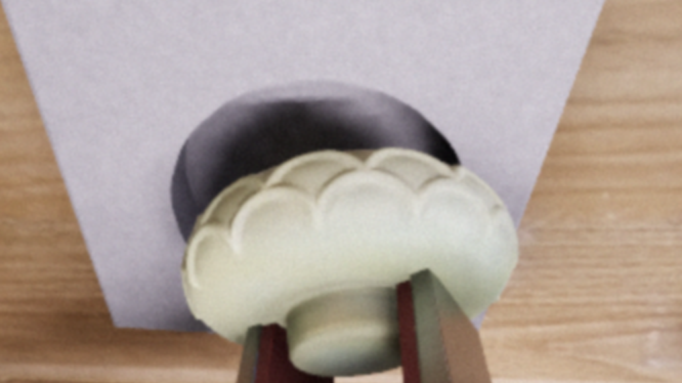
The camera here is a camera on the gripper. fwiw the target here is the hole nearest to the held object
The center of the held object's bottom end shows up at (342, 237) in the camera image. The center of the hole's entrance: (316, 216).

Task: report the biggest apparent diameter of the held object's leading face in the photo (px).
291 px

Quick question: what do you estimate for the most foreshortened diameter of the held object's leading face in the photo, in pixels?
152 px

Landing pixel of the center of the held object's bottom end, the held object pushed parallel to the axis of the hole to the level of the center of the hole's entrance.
(342, 211)

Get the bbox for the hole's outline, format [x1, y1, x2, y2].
[171, 79, 468, 310]

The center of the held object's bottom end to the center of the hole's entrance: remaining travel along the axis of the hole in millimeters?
8.9 mm

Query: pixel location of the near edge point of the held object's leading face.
(357, 140)

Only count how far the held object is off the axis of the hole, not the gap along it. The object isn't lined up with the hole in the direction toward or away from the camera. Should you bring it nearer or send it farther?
Farther

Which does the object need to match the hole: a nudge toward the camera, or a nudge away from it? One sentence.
It needs a nudge away from the camera.

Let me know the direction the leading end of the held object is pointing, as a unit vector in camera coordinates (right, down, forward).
[-0.06, -0.83, 0.55]

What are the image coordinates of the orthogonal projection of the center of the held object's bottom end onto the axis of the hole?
(314, 242)

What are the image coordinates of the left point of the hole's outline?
(172, 210)

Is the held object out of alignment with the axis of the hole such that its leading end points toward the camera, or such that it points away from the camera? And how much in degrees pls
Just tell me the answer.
toward, 17°

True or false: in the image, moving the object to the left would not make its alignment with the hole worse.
True

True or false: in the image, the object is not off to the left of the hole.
True

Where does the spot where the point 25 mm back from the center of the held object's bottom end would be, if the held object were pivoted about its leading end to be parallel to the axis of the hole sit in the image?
(340, 330)
